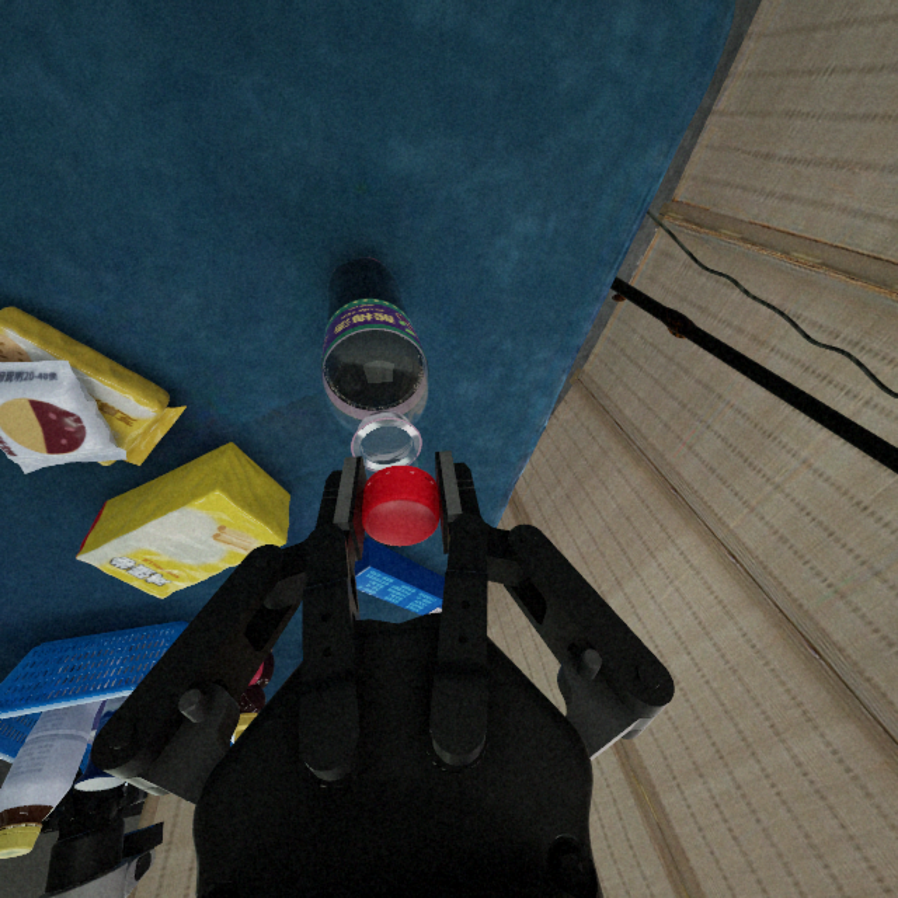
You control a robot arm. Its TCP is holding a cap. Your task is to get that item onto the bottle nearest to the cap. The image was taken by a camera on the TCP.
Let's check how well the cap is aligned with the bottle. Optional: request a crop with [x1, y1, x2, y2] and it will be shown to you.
[340, 410, 490, 560]
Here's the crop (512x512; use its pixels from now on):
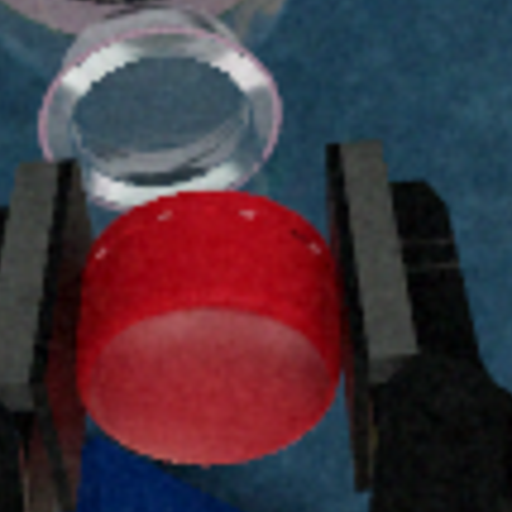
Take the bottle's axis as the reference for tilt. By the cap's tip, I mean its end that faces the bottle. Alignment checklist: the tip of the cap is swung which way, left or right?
right
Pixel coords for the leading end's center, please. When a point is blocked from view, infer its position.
(211, 282)
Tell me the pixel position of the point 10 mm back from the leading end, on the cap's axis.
(210, 343)
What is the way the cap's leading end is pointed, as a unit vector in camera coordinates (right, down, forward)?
[-0.08, -0.63, 0.77]
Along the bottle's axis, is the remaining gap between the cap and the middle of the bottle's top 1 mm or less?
no
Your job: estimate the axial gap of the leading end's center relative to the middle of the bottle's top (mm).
14 mm
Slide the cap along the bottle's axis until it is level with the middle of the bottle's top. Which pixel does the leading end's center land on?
(197, 205)
